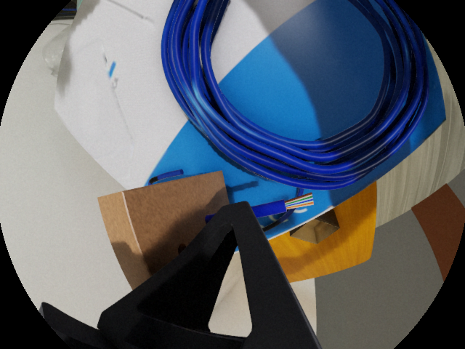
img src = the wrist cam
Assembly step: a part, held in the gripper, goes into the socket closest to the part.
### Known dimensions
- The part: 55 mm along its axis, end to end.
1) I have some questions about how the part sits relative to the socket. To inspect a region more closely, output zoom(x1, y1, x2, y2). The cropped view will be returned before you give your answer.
zoom(130, 160, 230, 260)
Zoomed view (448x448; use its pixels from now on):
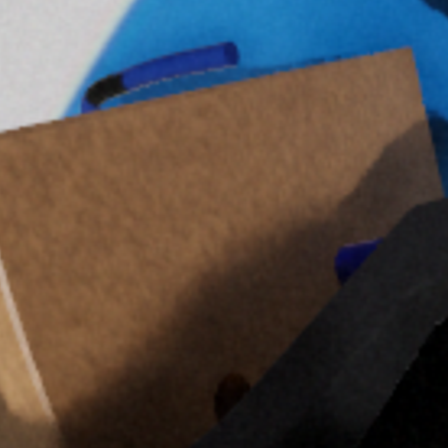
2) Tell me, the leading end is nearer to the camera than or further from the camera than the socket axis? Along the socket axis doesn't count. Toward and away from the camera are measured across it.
Further
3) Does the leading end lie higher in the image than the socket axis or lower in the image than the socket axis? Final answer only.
Higher
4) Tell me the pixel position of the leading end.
(349, 269)
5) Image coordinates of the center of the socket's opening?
(234, 404)
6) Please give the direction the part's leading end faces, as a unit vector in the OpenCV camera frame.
[-0.90, 0.26, 0.36]
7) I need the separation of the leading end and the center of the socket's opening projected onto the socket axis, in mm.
14.2
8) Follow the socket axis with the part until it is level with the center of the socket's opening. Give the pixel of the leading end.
(256, 275)
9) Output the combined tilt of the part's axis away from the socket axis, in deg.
5
